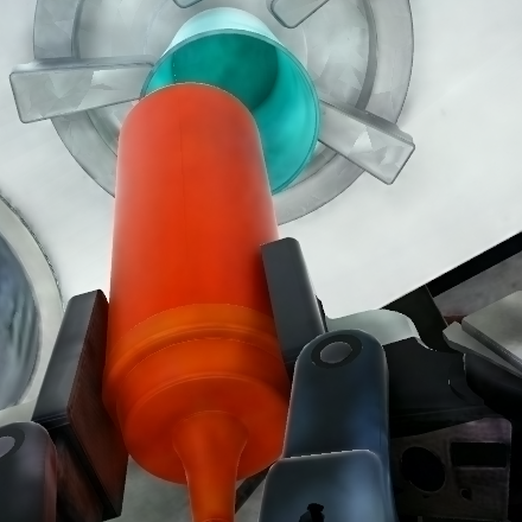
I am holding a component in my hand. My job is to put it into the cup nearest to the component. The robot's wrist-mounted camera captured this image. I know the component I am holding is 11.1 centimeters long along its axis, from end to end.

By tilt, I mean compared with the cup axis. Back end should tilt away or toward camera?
toward
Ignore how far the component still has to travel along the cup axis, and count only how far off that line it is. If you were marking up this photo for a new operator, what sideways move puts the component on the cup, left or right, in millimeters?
Right, 10 mm
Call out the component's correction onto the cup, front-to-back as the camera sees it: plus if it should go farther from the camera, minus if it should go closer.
-3 mm
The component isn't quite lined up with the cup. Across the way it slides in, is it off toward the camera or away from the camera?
away
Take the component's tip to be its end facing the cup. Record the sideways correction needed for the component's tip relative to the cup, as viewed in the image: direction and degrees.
Right, 3°
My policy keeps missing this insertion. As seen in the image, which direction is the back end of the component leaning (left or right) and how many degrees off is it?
Right, 3 degrees
